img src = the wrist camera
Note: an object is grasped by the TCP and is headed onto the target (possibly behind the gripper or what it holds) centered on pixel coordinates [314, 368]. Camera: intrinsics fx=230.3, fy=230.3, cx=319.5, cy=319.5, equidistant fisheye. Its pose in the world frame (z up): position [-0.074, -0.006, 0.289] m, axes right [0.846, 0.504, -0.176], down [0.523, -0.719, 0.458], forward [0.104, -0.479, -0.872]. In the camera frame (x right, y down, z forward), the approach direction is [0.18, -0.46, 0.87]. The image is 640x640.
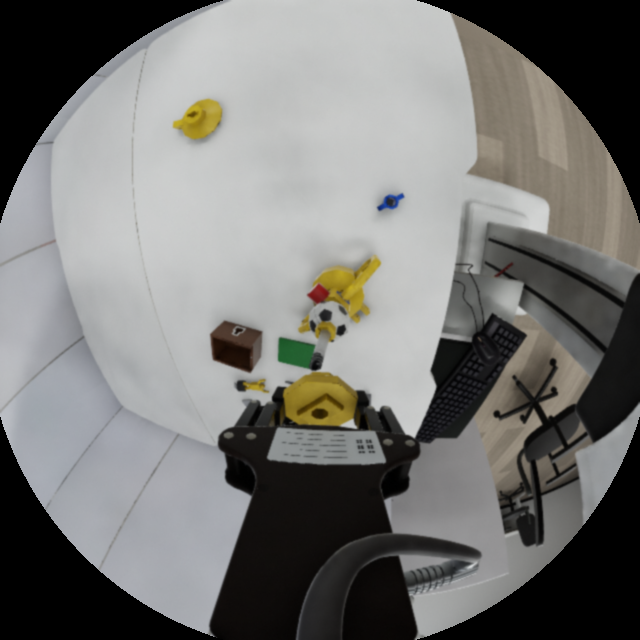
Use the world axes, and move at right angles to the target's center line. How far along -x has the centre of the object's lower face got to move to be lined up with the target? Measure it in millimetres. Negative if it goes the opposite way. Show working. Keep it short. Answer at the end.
Move right ≈ -8.1 mm, along [0.95, 0.32, 0.00]
Move to the far side ≈ -0.5 mm, along [0.32, -0.95, 0.00]
x: -8.1 × 0.95 + -0.5 × 0.32 = -7.9 mm
Answer: 7.9

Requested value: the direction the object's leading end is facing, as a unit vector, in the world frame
[-0.13, -0.09, -0.99]

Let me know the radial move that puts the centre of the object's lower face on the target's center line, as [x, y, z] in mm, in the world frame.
[-7.8, -2.1, 0.0]

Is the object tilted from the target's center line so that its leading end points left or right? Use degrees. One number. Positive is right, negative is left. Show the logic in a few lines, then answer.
Leading end at (320,386)
20 mm back along its center line: (319,406)
If it were straight, that would be at (315,406)
The difference has a component of 4.5 px right
At about 1.49 px/mm, that's 4.5 / 1.49 = 3.0 mm
Its back end leans asin(3.0 / 20) = 9° that way, so its leading end points left
Answer: -9

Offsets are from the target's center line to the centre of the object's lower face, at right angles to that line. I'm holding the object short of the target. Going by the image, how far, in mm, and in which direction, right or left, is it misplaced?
8.1 mm, right

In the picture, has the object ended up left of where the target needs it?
No

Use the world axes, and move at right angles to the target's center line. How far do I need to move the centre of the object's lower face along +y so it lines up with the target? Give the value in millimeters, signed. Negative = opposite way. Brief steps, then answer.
Move right ≈ -8.1 mm, along [0.95, 0.32, 0.00]
Move to the far side ≈ -0.5 mm, along [0.32, -0.95, 0.00]
y: -8.1 × 0.32 + -0.5 × -0.95 = -2.1 mm
Answer: -2.1

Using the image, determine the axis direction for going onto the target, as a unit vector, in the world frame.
[0.00, 0.00, -1.00]

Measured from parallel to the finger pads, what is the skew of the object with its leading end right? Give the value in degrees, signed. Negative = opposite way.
-1

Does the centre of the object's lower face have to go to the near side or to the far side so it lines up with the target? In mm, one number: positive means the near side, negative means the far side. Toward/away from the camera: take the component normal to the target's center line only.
0.5

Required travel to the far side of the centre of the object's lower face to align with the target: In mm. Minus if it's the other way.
-0.5

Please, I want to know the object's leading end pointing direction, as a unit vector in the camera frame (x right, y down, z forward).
[0.02, -0.46, 0.89]

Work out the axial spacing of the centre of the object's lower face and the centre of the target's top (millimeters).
16.7

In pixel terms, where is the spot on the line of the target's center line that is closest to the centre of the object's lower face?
(310,382)

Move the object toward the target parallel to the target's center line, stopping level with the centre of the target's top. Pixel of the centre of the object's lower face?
(324,371)
